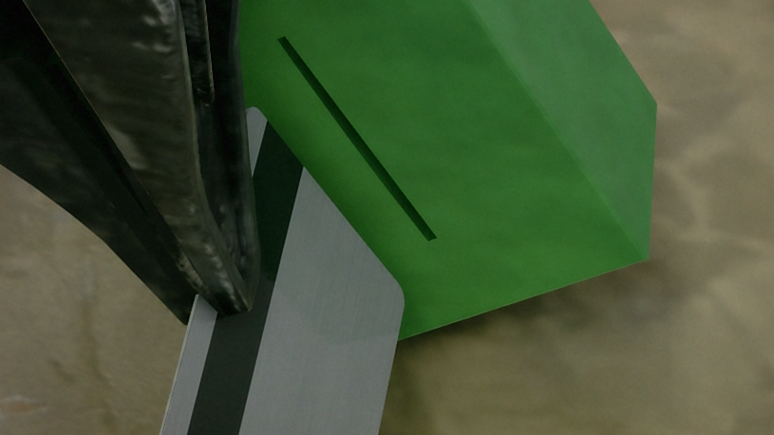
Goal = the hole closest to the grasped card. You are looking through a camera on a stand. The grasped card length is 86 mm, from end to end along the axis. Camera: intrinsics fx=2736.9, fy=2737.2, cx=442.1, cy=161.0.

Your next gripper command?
Tilt the grasped card's rear end 2 deg right and 3 deg to the near side, pivoting on its leading end. Move the grasped card 3.4 mm right. Then guide it straight in.
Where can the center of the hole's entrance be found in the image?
(358,142)
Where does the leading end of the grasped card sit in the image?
(329,200)
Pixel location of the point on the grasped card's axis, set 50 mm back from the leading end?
(279,416)
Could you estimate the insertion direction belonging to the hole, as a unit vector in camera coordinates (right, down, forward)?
[0.09, -0.68, 0.73]
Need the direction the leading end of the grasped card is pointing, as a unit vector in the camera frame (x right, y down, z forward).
[0.14, -0.71, 0.69]
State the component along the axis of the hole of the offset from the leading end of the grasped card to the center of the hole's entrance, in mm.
16.3 mm
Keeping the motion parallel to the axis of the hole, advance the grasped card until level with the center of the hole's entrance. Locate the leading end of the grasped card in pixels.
(340,138)
